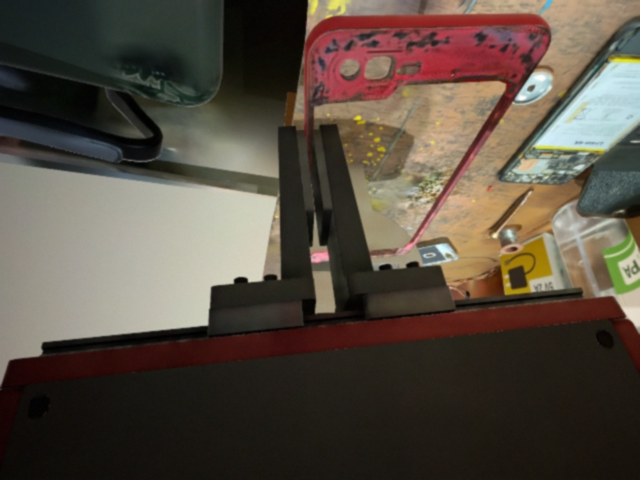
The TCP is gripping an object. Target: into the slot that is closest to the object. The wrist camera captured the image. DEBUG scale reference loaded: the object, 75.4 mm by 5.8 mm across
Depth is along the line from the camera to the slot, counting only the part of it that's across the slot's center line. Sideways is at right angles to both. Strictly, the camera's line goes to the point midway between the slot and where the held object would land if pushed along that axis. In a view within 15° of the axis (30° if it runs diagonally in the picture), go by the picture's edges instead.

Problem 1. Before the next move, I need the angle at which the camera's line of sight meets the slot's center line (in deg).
22

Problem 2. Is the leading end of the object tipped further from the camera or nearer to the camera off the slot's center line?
Nearer

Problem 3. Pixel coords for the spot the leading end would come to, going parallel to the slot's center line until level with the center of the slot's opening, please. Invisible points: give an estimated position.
(349, 276)

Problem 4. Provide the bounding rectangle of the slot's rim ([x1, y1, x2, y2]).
[305, 260, 400, 274]

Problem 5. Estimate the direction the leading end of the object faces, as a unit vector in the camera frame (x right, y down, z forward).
[-0.05, 0.47, 0.88]

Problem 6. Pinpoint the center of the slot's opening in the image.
(352, 267)

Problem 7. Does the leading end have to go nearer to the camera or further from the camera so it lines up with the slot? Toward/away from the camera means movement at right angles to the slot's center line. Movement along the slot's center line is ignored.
Further

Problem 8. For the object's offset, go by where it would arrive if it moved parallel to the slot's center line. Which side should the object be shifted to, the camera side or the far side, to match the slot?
The far side, 8.2 mm.

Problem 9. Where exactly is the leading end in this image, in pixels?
(356, 256)

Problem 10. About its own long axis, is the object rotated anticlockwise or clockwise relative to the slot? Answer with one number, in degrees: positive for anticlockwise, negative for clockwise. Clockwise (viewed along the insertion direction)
8

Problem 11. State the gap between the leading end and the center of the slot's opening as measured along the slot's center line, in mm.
41.8

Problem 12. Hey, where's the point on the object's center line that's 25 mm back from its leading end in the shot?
(362, 239)

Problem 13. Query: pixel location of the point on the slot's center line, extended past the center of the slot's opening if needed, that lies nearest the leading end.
(360, 246)

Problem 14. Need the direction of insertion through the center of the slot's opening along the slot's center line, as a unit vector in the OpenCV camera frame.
[-0.04, 0.43, 0.90]
